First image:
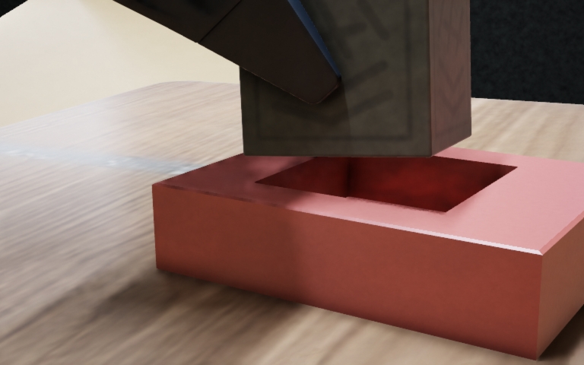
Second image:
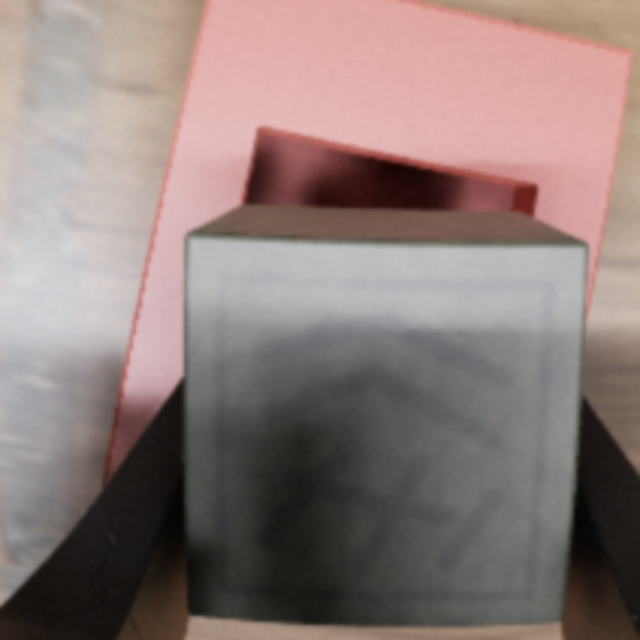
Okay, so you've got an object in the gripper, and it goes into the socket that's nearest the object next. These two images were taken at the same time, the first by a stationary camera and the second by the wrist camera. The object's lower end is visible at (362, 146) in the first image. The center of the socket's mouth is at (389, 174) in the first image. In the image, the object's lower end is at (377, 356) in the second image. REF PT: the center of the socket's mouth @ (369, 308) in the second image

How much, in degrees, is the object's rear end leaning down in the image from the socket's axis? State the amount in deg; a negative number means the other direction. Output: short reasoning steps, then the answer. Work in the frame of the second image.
Leading end at (377, 356)
50 mm back along its center line: (381, 444)
If it were straight, that would be at (419, 417)
The difference has a component of 25.7 px down in the image
At about 7.16 px/mm, that's 25.7 / 7.16 = 3.6 mm
Its rear end leans asin(3.6 / 50) = 4° that way, so its leading end points up in the image
=> 4
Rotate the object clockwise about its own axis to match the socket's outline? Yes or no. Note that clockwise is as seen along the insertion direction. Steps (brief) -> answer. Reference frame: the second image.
Across its leading end, its midline runs from (237, 350) to (517, 357)
Matched to the socket, that would run from (240, 326) to (514, 381)
So it's rolled about 10° counterclockwise
=> yes
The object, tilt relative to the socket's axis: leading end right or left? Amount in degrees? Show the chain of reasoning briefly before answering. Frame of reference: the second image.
Leading end at (377, 356)
50 mm back along its center line: (381, 444)
If it were straight, that would be at (419, 417)
The difference has a component of 37.4 px left
At about 7.59 px/mm, that's 37.4 / 7.59 = 4.9 mm
Its rear end leans asin(4.9 / 50) = 6° that way, so its leading end points right
=> right, 6°
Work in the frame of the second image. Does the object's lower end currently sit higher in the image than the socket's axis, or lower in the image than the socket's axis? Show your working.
Leading end at (377, 356), socket at (369, 308)
Gap along the axis ≈ 8.4 mm
Pushed straight in, it lands at (373, 349)
Its miss has a component of 41.7 px down in the image
Scale that way ≈ 5.03 px/mm
Offset = 41.7 / 5.03 = 8.3 mm
=> lower
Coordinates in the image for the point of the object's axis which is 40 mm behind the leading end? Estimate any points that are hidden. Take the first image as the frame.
(358, 12)
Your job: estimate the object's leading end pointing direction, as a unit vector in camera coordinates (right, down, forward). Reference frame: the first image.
[0.04, 0.99, 0.15]
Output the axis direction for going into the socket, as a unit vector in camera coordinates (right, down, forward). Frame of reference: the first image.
[0.01, 0.96, 0.27]
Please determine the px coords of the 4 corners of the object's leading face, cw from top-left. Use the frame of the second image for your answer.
(240, 203), (523, 211), (510, 493), (237, 487)
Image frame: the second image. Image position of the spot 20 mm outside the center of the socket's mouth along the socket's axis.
(381, 321)
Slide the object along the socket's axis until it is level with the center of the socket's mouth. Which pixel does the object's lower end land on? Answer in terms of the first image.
(362, 172)
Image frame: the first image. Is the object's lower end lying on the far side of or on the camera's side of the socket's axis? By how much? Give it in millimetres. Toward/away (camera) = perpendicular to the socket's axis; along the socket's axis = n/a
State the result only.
far side, 1.6 mm
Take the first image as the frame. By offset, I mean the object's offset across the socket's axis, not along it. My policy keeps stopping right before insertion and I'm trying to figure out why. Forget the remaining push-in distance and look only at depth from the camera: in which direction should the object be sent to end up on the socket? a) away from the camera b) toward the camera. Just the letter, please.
b
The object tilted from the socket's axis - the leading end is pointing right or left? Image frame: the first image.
right
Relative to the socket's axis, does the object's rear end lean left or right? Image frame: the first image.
left
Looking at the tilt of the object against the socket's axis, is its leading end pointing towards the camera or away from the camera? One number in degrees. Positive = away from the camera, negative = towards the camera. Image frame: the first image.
-7
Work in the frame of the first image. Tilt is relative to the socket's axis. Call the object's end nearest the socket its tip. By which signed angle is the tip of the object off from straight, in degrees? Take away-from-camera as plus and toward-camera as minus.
-7°
